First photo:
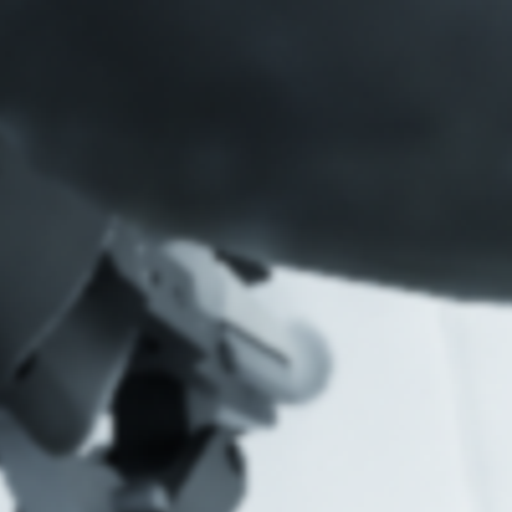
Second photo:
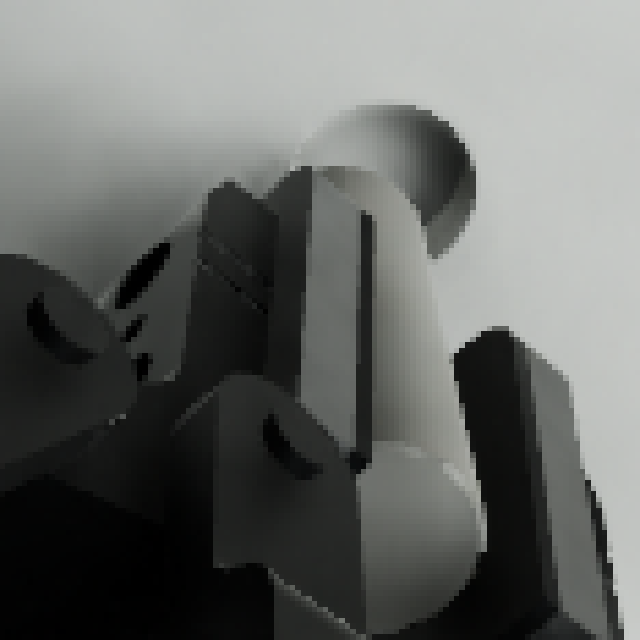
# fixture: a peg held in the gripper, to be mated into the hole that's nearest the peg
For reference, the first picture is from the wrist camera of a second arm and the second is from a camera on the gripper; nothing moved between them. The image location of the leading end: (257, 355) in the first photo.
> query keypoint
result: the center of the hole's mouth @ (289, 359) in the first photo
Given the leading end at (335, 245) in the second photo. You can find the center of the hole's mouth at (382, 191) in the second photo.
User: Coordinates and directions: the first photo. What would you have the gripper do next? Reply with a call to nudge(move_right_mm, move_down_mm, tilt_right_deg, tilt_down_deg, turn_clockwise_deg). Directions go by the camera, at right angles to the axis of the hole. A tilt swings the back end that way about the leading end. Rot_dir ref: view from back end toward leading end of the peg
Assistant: nudge(5.8, 0.0, 1, 0, 0)
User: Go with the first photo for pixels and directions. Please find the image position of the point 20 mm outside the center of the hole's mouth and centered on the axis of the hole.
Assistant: (266, 335)
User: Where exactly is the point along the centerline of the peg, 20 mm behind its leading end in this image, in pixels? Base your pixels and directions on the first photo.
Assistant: (230, 330)
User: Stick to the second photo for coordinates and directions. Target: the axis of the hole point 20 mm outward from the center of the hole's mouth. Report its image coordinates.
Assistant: (404, 289)
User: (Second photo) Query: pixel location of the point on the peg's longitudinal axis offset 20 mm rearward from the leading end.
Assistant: (350, 349)
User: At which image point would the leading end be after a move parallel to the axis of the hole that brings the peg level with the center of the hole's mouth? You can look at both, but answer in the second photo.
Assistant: (333, 230)
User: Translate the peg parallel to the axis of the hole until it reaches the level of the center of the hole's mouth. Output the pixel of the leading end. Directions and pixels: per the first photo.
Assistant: (261, 359)
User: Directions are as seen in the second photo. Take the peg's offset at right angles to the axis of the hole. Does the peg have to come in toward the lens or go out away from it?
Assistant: in
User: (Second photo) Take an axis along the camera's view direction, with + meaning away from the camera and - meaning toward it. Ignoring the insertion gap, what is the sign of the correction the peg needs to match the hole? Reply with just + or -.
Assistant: -
